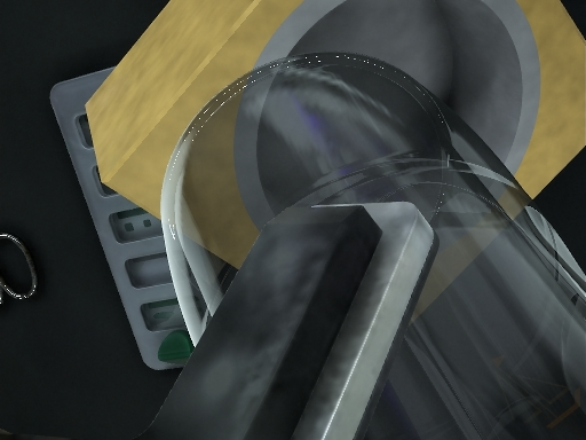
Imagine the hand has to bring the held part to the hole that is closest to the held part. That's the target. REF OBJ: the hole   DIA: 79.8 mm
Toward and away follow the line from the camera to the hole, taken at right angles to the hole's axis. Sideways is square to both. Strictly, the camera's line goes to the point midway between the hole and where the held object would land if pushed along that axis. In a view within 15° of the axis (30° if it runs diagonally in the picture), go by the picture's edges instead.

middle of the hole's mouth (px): (396, 134)
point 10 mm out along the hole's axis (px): (414, 148)
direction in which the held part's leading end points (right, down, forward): [-0.26, -0.51, 0.82]
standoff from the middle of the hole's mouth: 7.9 mm
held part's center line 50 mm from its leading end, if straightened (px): (404, 311)
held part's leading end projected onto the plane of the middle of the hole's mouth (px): (302, 185)
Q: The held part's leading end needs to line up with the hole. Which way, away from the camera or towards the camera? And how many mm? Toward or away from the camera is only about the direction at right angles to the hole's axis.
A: away, 10.7 mm
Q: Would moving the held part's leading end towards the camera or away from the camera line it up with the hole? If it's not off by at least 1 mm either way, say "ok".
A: away
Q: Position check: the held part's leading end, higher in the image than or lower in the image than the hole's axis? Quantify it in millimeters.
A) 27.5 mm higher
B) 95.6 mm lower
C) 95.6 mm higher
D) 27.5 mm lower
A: D
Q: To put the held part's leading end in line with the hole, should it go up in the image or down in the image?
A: up
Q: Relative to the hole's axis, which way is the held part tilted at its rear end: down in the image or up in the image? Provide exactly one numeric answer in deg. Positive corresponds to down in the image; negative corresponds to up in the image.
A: 5
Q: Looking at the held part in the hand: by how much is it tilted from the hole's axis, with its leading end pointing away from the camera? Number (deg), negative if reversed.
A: 2
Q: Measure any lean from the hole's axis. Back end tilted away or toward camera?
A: toward
